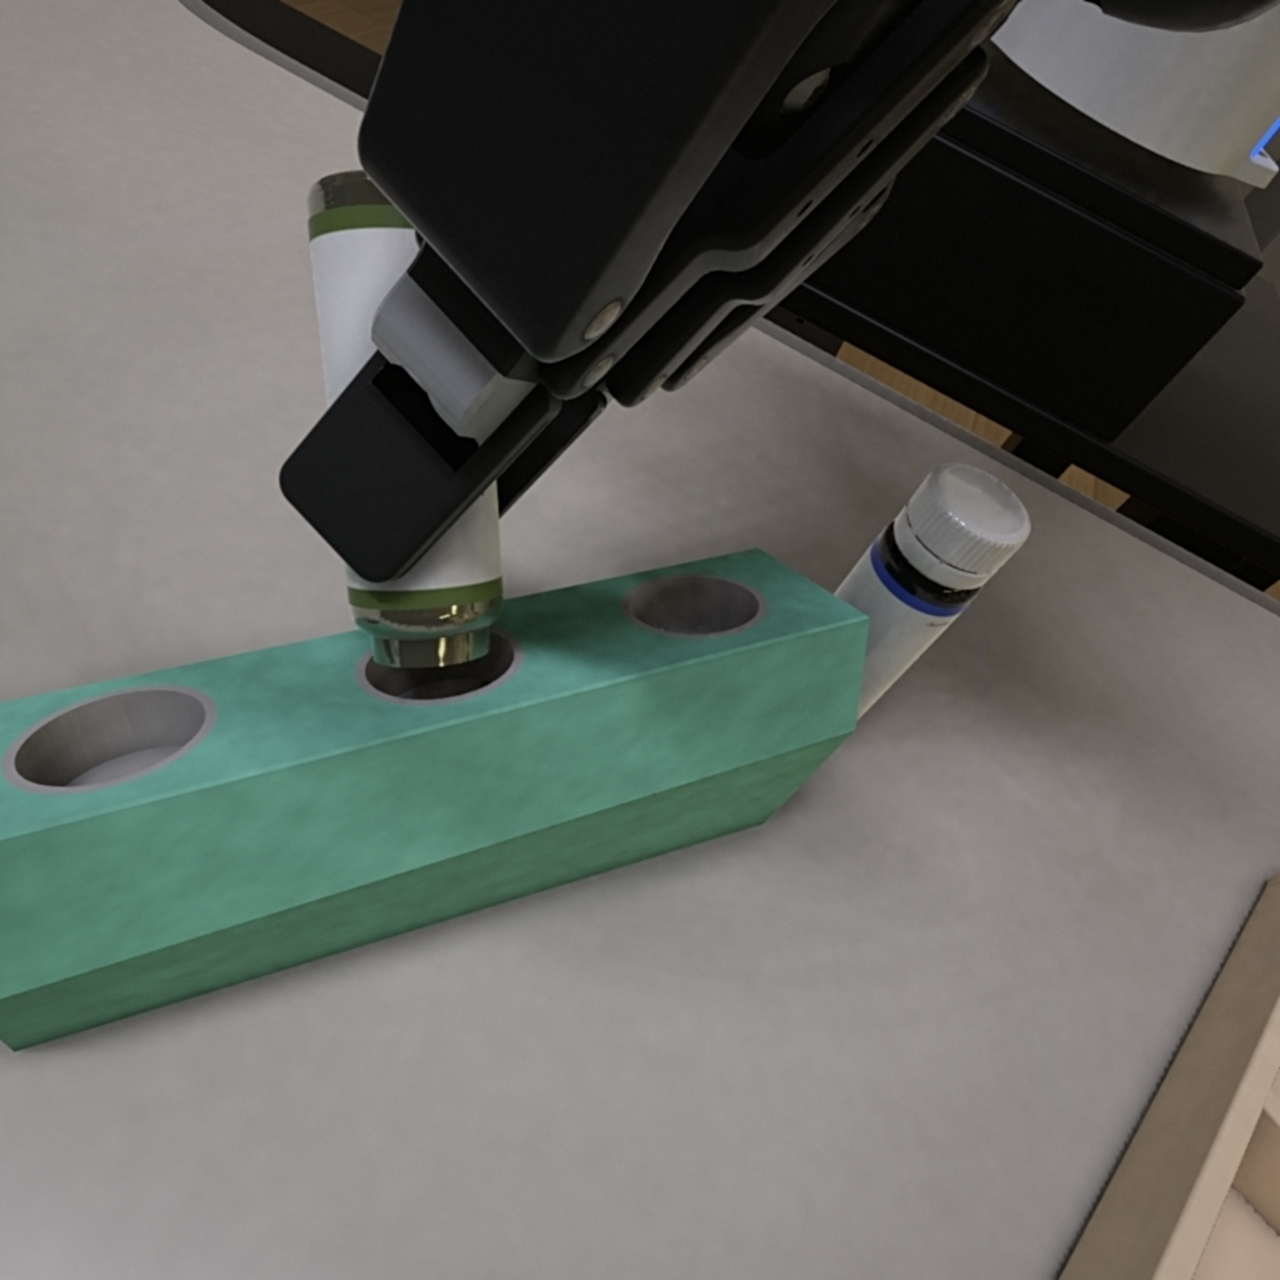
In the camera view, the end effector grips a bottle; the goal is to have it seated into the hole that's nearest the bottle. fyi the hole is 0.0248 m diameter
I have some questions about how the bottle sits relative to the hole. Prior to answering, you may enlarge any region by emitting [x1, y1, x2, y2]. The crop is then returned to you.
[100, 140, 810, 850]
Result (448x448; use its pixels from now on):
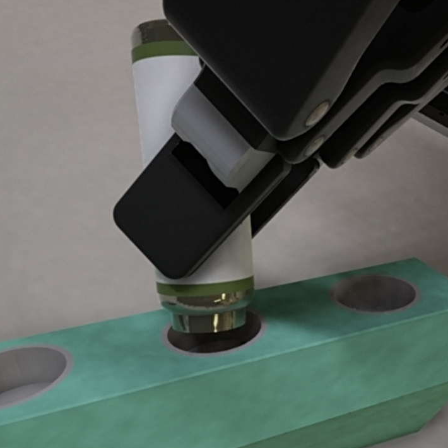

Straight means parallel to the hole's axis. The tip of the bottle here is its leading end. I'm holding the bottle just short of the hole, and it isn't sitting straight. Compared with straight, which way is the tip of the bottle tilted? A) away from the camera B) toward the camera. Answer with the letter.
B

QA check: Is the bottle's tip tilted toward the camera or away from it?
The tip is tilted 15.3° toward the camera.

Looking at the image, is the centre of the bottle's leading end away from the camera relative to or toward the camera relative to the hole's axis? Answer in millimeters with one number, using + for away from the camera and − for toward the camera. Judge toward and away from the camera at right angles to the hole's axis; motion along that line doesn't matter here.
-3.9

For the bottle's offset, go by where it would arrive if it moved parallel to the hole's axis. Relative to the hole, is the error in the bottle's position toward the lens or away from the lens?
Toward the lens

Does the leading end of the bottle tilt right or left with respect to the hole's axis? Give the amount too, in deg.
Left, 3.3°

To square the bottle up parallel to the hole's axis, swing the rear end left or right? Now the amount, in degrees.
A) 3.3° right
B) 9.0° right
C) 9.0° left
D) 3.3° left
D

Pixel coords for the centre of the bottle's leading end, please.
(209,323)

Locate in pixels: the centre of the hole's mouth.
(215,328)

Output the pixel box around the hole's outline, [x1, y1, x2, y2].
[167, 307, 261, 353]

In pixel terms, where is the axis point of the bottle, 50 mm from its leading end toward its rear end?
(191,119)

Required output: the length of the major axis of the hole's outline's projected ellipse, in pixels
95 px

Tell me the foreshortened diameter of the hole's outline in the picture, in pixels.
44 px

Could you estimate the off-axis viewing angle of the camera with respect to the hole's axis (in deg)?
61.3°

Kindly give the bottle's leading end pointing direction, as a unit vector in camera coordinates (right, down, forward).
[0.03, 0.97, 0.22]

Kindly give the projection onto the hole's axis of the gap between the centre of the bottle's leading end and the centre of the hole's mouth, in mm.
3.7 mm

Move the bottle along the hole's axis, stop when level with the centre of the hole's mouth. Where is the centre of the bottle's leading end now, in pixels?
(211,336)
